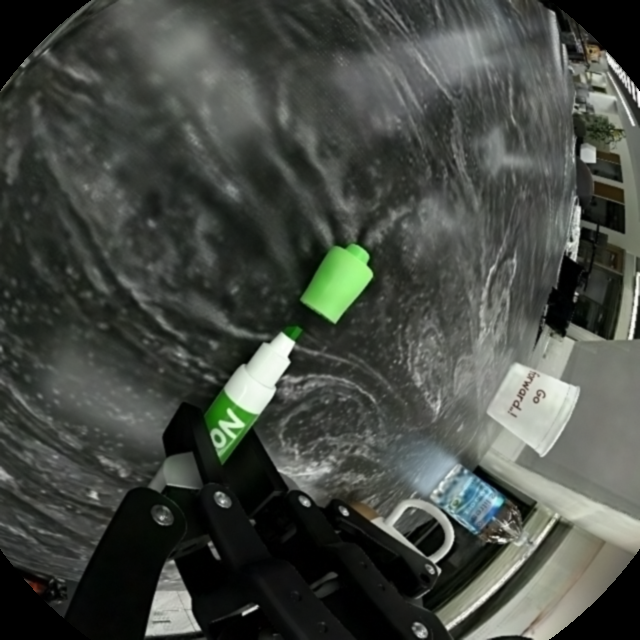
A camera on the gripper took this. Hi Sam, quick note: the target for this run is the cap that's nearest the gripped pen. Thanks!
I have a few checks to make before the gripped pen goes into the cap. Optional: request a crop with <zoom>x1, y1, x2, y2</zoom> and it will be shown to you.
<zoom>230, 260, 370, 400</zoom>
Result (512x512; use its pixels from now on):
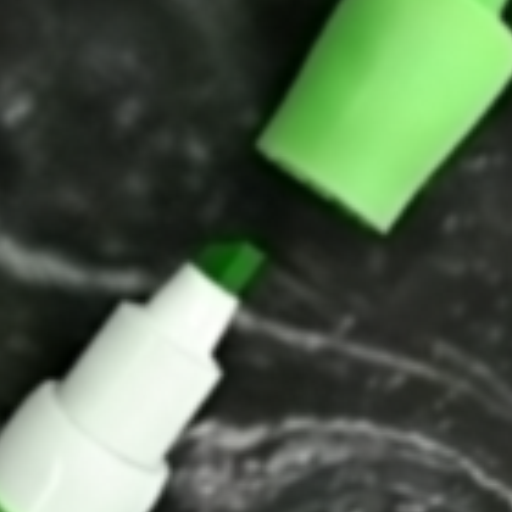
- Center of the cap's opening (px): (319, 190)
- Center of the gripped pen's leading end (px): (248, 243)
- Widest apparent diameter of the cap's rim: 129 px
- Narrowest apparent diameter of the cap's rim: 6 px
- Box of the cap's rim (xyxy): [266, 153, 372, 227]
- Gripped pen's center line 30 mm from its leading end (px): (72, 484)
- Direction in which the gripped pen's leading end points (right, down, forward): [0.59, -0.80, 0.06]
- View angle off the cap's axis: 87.4 deg
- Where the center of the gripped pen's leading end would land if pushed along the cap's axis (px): (297, 173)
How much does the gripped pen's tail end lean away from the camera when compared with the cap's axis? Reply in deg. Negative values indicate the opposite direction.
-1.6
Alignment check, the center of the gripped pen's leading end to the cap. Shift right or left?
Right
